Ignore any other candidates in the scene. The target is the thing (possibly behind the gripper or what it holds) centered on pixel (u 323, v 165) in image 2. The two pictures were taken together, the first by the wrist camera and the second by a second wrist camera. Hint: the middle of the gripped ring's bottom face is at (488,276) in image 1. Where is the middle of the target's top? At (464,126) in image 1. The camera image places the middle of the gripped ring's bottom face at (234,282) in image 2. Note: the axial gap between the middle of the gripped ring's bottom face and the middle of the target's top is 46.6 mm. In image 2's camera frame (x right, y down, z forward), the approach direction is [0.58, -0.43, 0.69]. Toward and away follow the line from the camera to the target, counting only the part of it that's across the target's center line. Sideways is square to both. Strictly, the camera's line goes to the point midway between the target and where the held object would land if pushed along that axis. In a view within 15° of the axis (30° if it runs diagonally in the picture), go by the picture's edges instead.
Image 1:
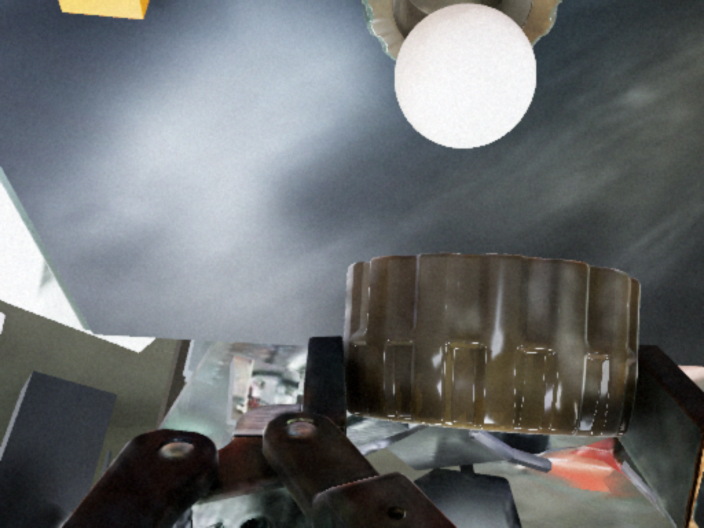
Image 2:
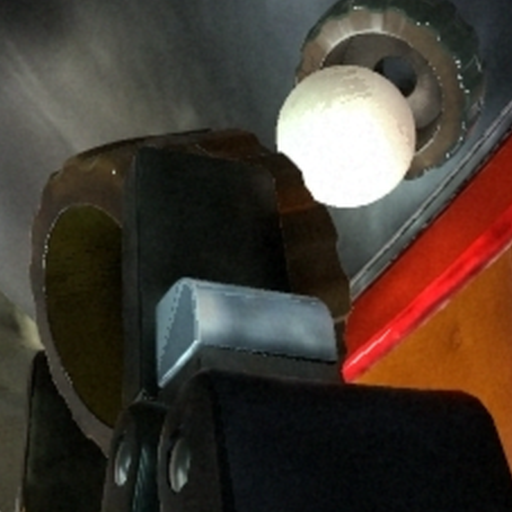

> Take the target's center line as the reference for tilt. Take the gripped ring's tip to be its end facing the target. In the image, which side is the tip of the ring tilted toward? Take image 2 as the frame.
Right
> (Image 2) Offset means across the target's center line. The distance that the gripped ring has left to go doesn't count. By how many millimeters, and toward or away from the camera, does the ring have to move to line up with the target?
5 mm toward the camera.
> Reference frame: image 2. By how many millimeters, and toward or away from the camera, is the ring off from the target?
5 mm away from the camera.
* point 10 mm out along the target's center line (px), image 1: (464,155)
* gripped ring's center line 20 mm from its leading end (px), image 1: (484,369)
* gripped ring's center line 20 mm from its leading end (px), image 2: (151,305)
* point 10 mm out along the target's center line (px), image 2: (309,183)
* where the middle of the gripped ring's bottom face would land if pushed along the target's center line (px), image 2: (316,181)
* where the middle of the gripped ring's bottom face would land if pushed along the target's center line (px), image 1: (484,124)
